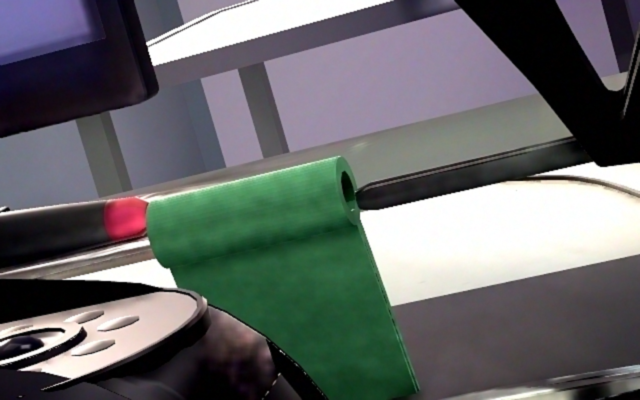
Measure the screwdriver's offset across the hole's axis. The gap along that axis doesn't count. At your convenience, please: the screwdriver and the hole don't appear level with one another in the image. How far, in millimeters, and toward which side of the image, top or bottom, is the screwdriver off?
Toward the bottom, 3.0 mm

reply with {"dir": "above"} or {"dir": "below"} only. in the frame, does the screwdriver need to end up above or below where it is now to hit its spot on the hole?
{"dir": "above"}
